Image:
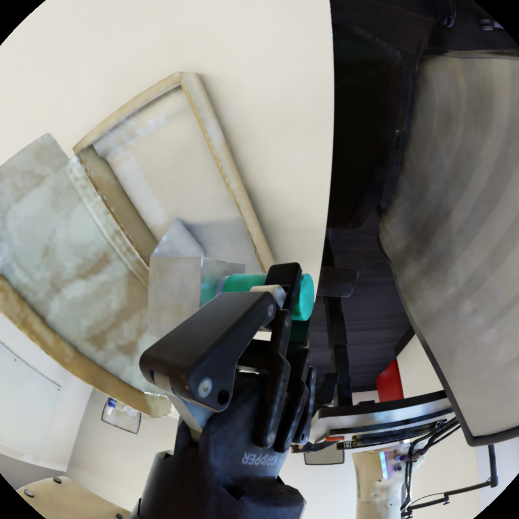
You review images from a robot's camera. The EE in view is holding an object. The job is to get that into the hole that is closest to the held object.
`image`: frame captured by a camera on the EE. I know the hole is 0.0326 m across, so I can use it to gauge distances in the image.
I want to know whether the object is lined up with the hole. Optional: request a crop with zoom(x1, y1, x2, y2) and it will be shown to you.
zoom(170, 200, 350, 380)
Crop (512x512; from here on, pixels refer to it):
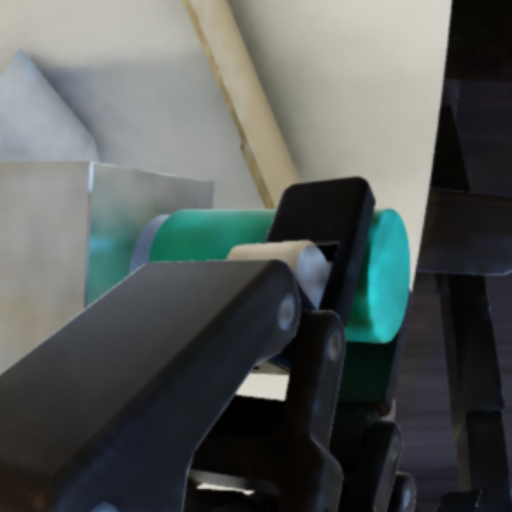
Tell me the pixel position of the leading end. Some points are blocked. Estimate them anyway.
(183, 266)
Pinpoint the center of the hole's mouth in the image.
(162, 272)
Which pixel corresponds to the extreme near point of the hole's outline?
(128, 269)
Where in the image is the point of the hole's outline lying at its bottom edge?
(158, 331)
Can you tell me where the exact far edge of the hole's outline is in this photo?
(192, 275)
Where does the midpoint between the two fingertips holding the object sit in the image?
(355, 240)
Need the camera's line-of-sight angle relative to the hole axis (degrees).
57 degrees
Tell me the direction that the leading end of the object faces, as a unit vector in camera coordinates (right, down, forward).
[-0.86, 0.03, 0.50]
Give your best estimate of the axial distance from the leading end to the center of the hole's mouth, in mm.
6.5 mm
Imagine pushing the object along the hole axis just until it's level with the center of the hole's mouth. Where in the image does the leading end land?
(163, 264)
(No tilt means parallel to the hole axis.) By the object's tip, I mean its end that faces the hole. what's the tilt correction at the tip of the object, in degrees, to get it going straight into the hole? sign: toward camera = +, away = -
+5°
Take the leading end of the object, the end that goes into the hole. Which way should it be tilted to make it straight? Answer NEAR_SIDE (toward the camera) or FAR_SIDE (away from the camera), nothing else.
NEAR_SIDE
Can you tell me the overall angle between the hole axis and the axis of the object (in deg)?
5 degrees
